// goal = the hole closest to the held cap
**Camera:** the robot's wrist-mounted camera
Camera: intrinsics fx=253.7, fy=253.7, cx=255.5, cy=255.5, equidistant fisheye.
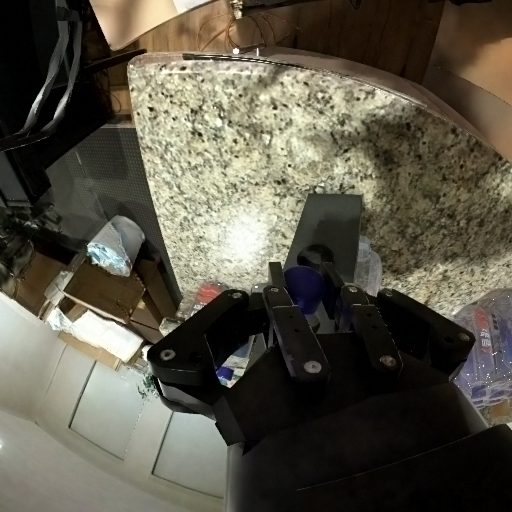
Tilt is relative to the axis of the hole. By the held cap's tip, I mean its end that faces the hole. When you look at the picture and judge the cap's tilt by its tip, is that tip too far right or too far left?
The tip is too far left.
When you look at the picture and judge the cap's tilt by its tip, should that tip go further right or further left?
The tip should go further right.
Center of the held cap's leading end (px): (298, 300)
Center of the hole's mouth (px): (297, 322)
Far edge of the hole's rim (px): (292, 304)
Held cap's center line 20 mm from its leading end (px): (303, 280)
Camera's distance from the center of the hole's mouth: 19.9 cm
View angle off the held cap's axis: 39°
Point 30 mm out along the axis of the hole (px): (291, 302)
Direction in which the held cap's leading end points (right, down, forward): [-0.04, 0.73, 0.68]
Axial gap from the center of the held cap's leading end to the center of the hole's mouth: 31.1 mm
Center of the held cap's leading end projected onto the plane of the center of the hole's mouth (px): (303, 321)
